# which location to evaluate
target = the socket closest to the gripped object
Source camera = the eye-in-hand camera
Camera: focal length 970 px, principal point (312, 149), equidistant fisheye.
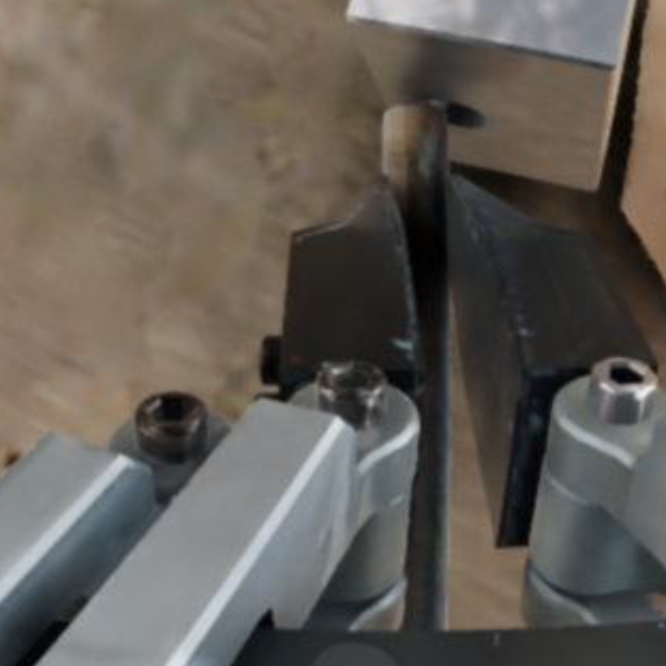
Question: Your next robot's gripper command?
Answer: Tilt the gripped object's rear end 15 degrees left, pivoting on its leading end. Move the gripped object 5.7 mm right and 1.1 mm away from the camera. Then guide it straight in.
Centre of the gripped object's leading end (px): (415, 107)
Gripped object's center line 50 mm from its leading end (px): (414, 469)
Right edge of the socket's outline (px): (488, 123)
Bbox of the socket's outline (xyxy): [420, 100, 488, 128]
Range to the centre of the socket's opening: 13.8 cm
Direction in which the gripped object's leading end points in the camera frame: [0.02, -0.97, 0.26]
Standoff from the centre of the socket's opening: 0.8 mm
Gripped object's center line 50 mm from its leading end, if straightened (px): (314, 454)
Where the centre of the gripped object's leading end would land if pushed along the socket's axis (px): (416, 101)
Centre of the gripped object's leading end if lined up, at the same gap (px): (453, 120)
